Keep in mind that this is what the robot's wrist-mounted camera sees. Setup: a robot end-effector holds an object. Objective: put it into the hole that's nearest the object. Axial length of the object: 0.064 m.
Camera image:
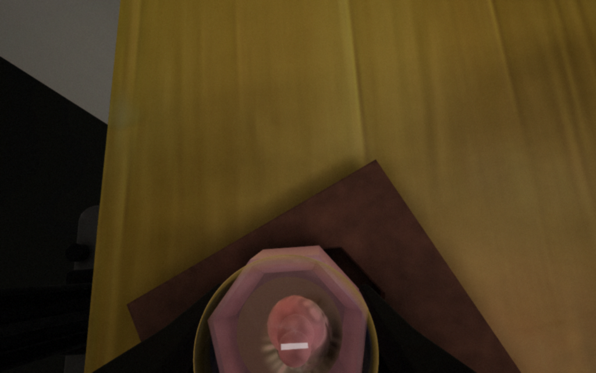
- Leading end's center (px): (295, 308)
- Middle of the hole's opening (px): (316, 314)
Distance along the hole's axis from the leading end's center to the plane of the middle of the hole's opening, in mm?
Can't tell exactly from nearly end-on: about 0 to 4 mm. A side view would settle it.
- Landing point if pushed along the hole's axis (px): (295, 307)
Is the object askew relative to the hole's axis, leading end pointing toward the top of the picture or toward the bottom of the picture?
Up
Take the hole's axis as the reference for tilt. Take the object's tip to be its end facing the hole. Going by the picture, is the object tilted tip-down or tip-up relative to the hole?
tip-up
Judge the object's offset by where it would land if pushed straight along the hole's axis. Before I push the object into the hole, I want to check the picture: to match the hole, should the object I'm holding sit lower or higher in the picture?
lower
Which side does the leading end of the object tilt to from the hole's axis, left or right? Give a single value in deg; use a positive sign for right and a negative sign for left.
-5
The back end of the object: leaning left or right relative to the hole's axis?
Right
